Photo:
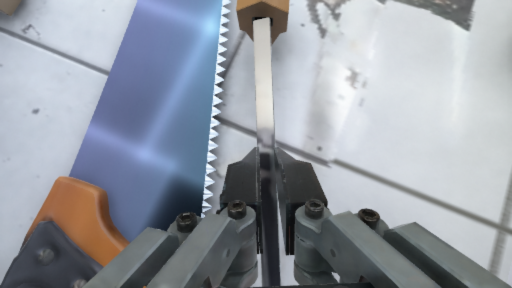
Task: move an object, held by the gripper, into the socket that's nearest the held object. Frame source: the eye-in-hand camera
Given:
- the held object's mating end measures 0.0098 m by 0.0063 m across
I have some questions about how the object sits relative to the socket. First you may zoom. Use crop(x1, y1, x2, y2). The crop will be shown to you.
crop(210, 0, 310, 100)
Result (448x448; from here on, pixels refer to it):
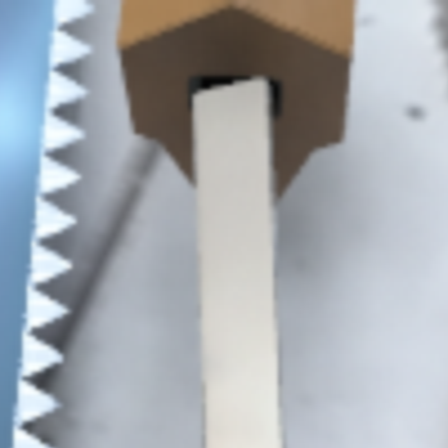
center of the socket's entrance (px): (235, 98)
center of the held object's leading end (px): (232, 96)
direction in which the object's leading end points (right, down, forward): [-0.03, -0.99, 0.16]
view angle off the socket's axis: 54°
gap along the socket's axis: 4.5 mm
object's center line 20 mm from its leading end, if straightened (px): (218, 239)
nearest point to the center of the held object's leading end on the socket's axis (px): (232, 128)
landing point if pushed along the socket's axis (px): (235, 65)

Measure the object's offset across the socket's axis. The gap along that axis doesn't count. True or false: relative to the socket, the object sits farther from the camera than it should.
False

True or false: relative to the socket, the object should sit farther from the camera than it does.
True

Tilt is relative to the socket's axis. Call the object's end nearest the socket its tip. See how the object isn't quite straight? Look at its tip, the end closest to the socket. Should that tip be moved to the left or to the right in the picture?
Right

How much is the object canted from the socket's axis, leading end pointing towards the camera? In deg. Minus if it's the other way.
2

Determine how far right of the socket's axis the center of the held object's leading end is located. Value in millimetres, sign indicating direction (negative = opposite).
-0.5
